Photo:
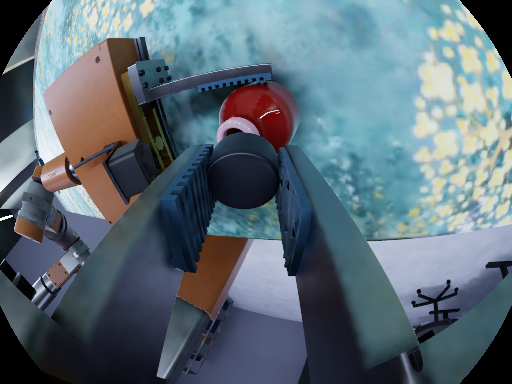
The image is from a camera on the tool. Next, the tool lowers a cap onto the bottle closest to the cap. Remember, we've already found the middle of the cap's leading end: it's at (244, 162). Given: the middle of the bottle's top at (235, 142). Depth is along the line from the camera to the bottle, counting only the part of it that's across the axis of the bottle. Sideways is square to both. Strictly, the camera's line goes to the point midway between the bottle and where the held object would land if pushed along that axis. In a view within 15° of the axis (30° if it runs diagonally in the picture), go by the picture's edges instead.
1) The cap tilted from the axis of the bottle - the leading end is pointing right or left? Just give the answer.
Left

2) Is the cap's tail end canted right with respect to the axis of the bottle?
Yes

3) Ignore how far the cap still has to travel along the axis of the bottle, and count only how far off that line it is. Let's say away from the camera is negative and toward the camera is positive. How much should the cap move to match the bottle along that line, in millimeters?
-7.7 mm

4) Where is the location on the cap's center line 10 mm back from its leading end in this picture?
(242, 177)

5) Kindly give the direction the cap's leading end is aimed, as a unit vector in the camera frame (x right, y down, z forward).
[0.01, -0.66, 0.75]

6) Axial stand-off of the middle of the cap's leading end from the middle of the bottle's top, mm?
15.5 mm

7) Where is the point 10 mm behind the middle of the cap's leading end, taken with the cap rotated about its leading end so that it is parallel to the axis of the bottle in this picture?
(233, 176)

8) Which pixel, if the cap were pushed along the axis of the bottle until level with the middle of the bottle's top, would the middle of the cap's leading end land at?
(258, 145)
